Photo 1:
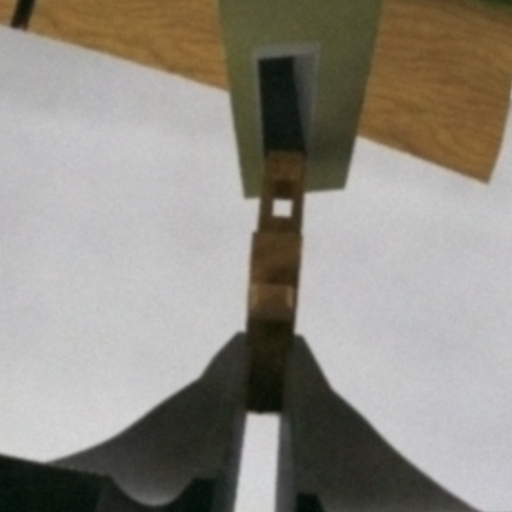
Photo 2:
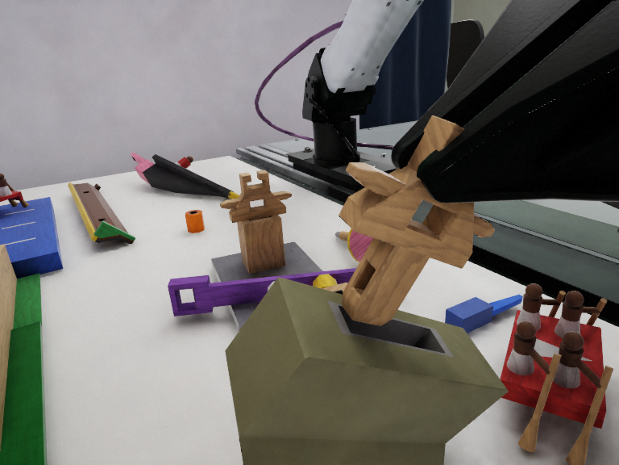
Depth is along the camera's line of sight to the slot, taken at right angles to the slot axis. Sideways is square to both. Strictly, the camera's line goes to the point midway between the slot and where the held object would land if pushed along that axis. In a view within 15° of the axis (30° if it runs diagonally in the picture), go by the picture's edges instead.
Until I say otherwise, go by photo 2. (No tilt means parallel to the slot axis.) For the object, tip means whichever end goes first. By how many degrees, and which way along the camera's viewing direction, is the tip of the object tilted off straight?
5.2° toward the camera

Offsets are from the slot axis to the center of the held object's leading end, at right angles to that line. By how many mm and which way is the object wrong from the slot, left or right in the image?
10.6 mm left

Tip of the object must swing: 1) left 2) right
1

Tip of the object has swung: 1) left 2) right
2

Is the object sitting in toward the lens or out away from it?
in
